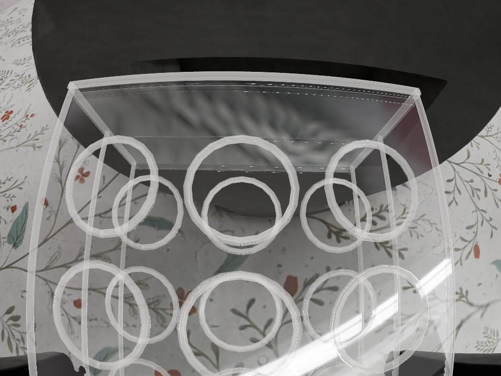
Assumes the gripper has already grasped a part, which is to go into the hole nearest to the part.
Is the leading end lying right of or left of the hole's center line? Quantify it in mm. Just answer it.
left, 13 mm
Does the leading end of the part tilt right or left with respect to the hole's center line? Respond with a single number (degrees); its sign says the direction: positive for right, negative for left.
1.1
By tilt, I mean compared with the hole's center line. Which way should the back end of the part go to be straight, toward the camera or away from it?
Toward the camera, by 6.3°.
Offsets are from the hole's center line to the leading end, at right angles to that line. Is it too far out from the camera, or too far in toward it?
Too far in toward the camera, 5 mm.
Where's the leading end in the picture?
(243, 128)
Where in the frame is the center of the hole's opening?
(291, 124)
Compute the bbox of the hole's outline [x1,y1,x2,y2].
[129, 61, 448, 166]
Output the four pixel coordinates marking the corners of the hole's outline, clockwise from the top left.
(129, 61), (448, 80), (381, 166), (171, 163)
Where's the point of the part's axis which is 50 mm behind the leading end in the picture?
(240, 339)
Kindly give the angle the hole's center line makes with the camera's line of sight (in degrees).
53.5 deg
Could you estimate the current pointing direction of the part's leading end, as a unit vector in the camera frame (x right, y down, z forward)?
[0.01, -0.94, 0.35]
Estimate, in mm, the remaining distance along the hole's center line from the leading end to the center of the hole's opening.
5 mm
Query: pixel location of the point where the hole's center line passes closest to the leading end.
(293, 138)
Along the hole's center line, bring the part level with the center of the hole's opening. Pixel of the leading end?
(243, 114)
